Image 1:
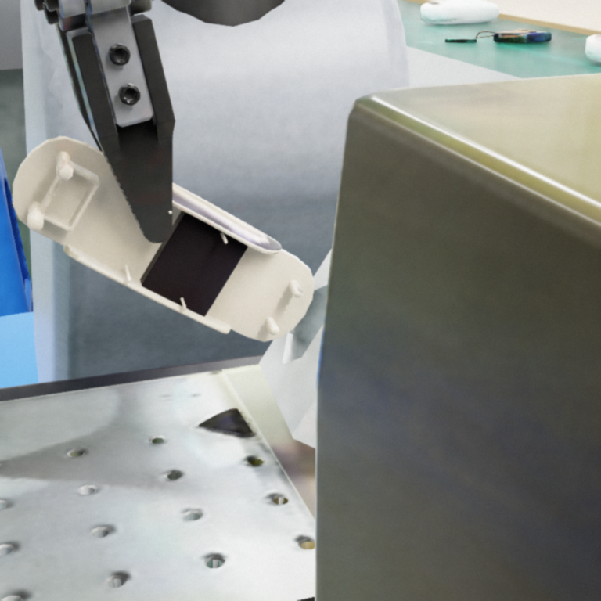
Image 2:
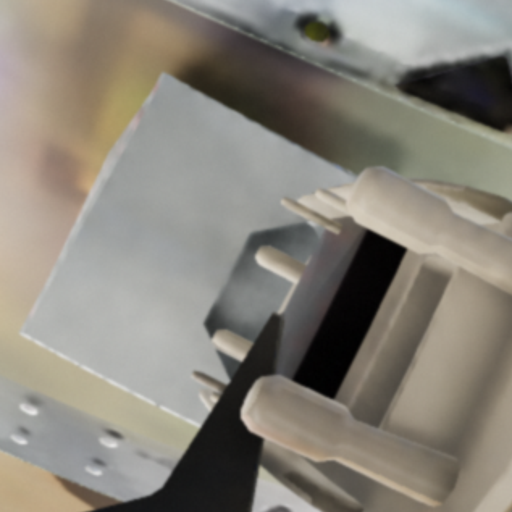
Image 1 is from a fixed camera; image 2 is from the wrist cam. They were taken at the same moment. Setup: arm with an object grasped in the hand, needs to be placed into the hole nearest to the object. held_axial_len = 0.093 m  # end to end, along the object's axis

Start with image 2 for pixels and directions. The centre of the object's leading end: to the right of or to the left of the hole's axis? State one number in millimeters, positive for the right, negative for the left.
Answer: -0.5
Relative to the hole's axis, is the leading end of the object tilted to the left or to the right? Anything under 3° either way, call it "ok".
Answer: ok
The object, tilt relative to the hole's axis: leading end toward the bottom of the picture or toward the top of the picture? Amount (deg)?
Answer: 0°
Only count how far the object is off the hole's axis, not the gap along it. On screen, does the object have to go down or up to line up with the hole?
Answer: Up
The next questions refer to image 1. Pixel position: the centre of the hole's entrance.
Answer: (308, 323)
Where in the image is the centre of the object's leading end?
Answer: (304, 314)
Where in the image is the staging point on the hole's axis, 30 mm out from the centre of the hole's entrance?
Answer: (223, 280)
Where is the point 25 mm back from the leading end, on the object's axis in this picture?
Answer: (234, 277)
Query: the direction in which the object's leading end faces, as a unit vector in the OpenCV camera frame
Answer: [0.82, 0.43, 0.38]
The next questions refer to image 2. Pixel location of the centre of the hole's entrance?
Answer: (282, 305)
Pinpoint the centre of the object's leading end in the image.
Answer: (282, 318)
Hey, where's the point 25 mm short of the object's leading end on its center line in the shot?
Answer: (319, 331)
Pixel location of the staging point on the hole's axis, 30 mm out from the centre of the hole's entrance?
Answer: (327, 316)
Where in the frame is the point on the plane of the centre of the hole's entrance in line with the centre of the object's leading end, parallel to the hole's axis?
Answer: (279, 318)
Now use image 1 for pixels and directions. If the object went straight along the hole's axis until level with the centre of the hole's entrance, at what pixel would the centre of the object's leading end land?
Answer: (310, 317)
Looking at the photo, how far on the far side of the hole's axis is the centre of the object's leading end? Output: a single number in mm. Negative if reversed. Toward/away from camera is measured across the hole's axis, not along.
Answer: -0.1
